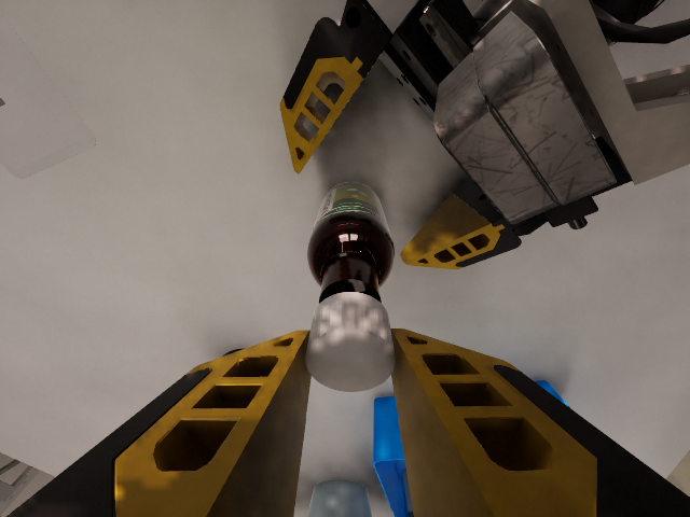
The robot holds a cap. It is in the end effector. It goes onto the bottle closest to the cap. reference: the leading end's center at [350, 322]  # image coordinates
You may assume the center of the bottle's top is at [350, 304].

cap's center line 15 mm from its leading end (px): [350, 353]
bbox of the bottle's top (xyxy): [318, 279, 381, 326]
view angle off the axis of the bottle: 41°
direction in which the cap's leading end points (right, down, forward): [0.03, -0.48, 0.88]
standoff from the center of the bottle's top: 0.0072 m
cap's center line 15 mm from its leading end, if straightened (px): [350, 354]
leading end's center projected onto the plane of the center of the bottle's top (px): [350, 309]
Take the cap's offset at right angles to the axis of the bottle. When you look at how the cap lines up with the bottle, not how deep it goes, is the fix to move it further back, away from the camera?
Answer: No
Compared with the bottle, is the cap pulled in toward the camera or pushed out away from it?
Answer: Pushed out
